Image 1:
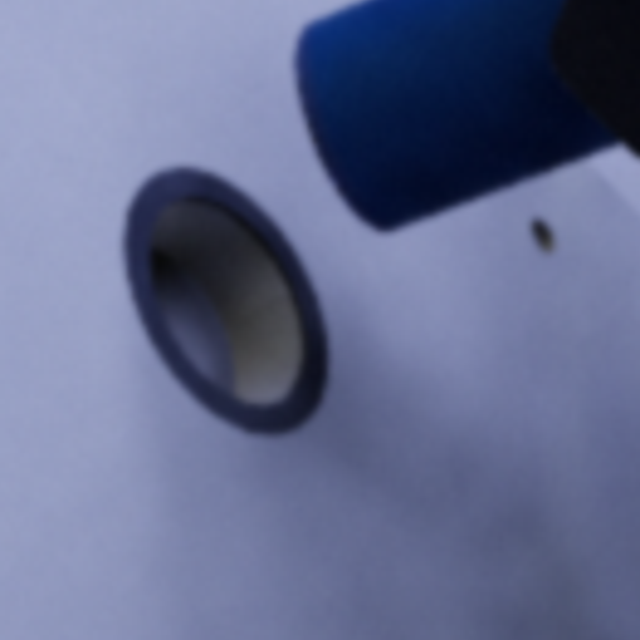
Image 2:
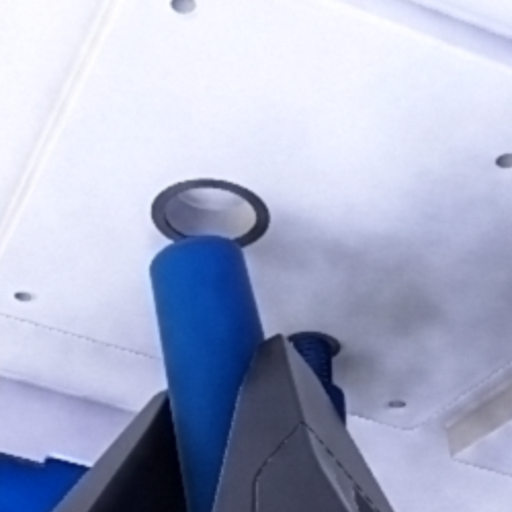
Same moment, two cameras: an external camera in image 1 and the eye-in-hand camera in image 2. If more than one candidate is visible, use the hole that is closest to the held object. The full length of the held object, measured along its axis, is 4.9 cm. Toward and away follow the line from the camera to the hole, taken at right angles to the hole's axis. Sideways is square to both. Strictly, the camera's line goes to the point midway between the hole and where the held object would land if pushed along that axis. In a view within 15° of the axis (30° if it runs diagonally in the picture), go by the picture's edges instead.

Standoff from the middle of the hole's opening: 14.6 mm
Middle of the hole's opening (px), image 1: (231, 299)
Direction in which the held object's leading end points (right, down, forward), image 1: [-0.89, 0.30, 0.35]
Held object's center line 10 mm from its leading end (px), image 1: (468, 80)
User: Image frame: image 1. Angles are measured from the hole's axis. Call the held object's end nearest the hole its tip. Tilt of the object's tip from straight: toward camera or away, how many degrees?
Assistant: Toward, 12°
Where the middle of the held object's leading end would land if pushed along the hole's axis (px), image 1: (205, 213)
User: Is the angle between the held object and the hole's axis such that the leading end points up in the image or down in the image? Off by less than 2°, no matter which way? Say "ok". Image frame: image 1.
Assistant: Up
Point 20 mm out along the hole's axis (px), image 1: (431, 189)
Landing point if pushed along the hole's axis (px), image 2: (201, 192)
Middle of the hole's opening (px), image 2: (209, 217)
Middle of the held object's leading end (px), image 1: (345, 130)
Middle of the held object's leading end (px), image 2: (196, 261)
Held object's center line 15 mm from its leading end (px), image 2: (213, 343)
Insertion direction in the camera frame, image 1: [-0.76, 0.35, 0.55]
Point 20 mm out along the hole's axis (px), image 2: (203, 313)
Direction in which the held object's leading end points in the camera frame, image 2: [-0.15, -0.66, 0.74]
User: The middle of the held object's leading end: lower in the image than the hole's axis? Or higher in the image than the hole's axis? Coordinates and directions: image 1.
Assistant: Higher
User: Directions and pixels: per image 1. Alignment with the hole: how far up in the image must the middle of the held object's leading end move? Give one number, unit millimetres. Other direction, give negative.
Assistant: -6.7
